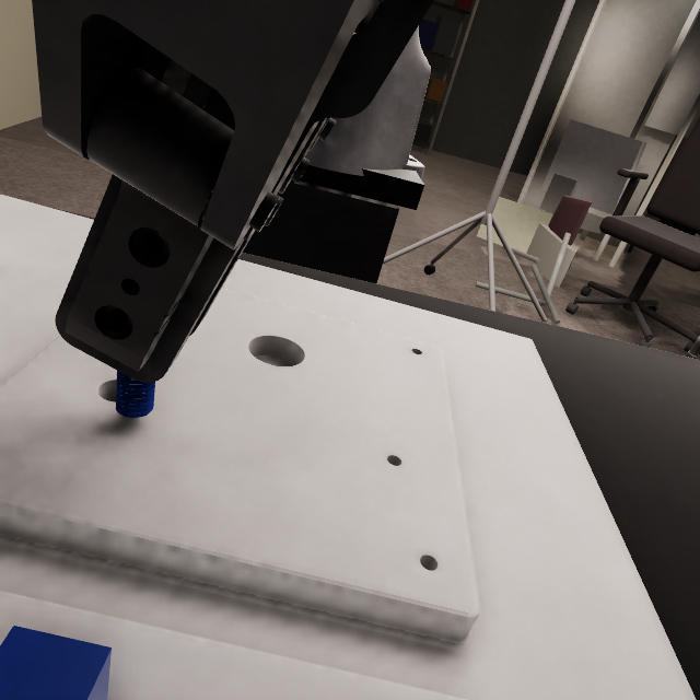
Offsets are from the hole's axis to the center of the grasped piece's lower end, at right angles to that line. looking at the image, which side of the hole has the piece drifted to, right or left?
right

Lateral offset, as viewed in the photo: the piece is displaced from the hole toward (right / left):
Right

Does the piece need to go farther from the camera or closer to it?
Farther from the camera, by 11.0 mm.
